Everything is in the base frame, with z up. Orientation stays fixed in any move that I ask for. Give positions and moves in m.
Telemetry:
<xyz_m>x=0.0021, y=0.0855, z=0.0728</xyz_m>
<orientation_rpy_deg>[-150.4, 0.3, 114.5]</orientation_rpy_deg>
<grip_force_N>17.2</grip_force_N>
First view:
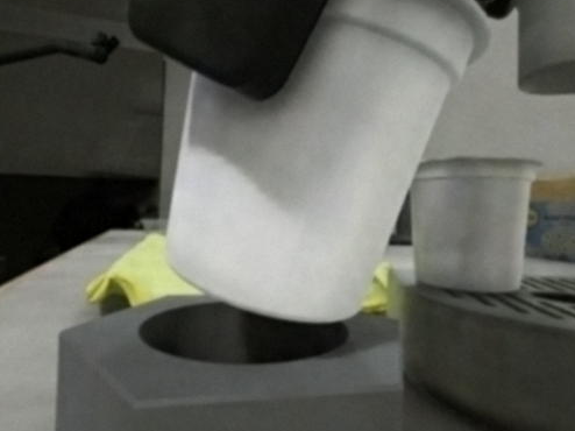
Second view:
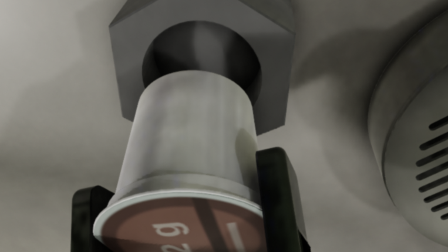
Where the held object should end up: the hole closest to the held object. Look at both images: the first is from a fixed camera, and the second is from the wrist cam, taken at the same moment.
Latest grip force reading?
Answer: 17.2 N
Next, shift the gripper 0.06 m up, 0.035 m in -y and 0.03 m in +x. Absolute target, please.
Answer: x=0.0321, y=0.0505, z=0.1328
